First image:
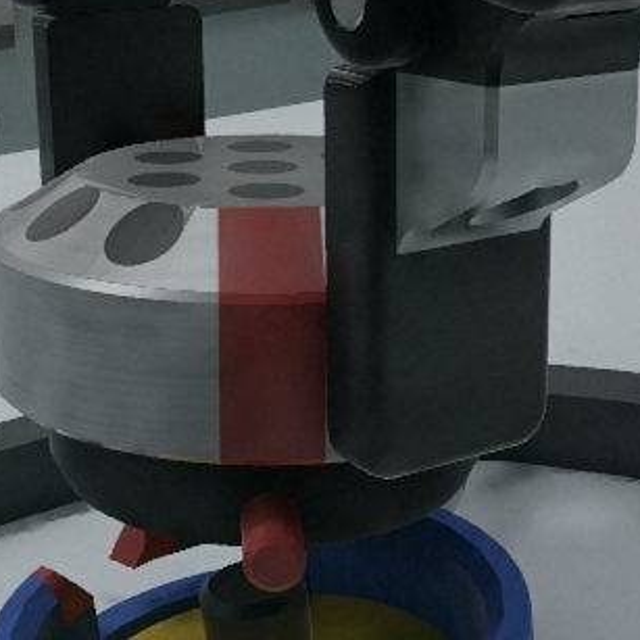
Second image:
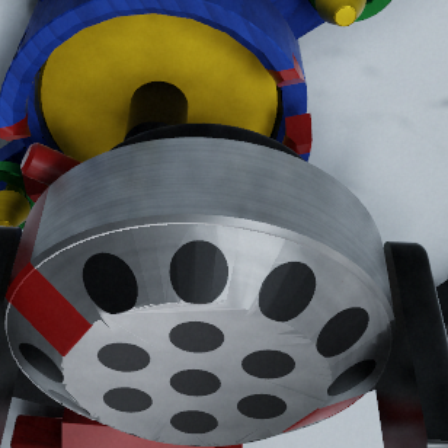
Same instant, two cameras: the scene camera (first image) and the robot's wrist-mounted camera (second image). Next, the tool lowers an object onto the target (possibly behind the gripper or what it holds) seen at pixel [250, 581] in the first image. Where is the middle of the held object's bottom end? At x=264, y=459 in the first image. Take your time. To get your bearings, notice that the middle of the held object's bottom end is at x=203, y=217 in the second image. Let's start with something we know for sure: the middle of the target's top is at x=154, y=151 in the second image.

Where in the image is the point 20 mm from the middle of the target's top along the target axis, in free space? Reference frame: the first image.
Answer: x=227, y=415
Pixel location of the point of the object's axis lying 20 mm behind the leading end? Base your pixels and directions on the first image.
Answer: x=263, y=296
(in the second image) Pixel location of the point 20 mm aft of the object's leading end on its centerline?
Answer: x=199, y=304
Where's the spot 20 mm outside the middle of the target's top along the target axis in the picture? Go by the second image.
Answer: x=146, y=219
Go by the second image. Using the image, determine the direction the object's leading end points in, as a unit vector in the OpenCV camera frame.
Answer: [0.05, -0.71, 0.71]
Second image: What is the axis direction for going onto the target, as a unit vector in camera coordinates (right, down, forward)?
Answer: [0.02, -0.61, 0.79]
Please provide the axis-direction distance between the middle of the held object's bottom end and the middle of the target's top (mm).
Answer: 8.3 mm
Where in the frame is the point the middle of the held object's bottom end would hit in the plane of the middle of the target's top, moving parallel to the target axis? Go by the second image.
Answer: x=204, y=190
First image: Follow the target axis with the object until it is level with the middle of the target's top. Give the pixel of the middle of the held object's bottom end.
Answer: x=272, y=523
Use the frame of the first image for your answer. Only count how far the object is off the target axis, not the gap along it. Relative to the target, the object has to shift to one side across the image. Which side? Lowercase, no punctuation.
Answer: left
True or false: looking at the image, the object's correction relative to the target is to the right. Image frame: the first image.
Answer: False
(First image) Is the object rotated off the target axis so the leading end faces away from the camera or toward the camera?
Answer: toward
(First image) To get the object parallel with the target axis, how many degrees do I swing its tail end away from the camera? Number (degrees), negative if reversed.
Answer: -2
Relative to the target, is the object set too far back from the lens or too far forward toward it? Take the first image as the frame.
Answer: Too far back from the lens, 12.8 mm.
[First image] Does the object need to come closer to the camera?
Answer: Yes.
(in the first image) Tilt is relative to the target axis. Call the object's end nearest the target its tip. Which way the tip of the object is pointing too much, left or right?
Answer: It points too much to the left.
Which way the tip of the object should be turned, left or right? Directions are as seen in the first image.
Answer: It should be turned to the right.
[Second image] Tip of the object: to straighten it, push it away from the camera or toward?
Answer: Away
